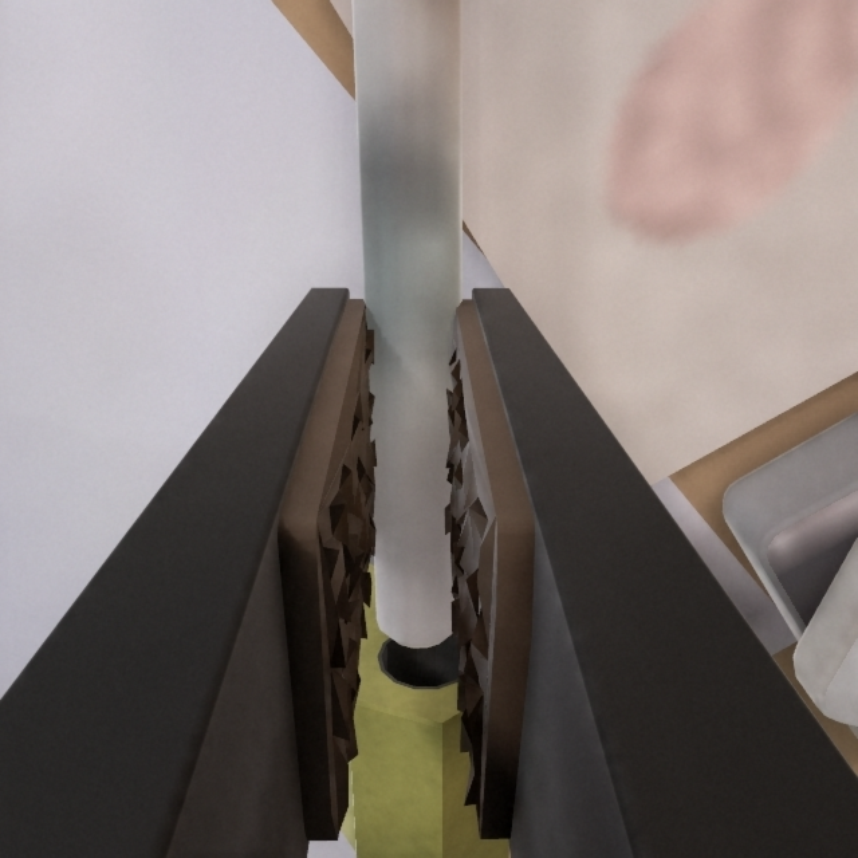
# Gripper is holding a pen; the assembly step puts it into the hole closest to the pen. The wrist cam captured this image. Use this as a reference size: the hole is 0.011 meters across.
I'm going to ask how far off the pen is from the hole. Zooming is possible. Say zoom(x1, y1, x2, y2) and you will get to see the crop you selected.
zoom(270, 320, 710, 760)
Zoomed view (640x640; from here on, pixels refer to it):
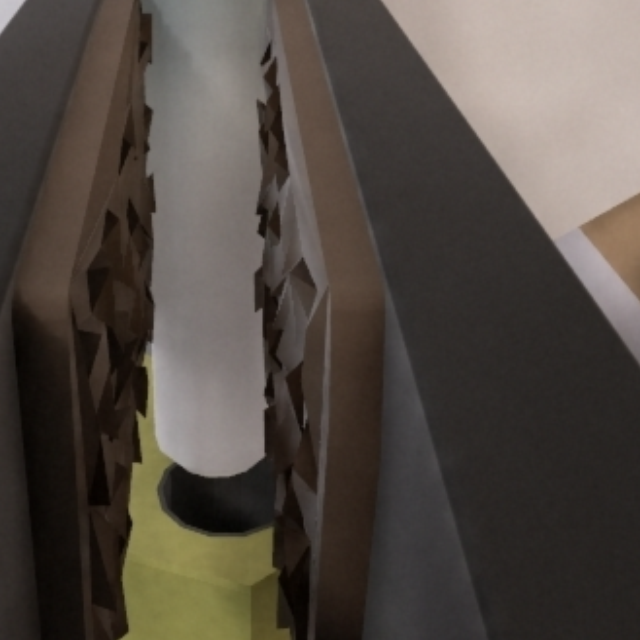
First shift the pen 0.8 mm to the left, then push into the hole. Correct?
No. That move goes the wrong way. Tilt the pen's back end 4° nearer to the camera, pivoting on its leading end. Shift the pen 0.8 mm to the right. Then guide it straight in.
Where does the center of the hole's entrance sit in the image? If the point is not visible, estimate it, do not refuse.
[227, 488]
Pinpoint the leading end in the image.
[218, 455]
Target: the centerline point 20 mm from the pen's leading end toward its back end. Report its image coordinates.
[213, 229]
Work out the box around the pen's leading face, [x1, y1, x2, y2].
[162, 425, 273, 488]
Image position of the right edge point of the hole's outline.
[292, 487]
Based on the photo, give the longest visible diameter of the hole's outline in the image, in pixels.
128 px
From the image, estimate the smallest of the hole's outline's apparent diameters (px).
84 px
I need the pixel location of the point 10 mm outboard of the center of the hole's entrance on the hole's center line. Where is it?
[226, 387]
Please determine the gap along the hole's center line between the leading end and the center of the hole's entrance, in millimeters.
3.5 mm
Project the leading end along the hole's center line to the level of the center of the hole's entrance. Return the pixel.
[218, 489]
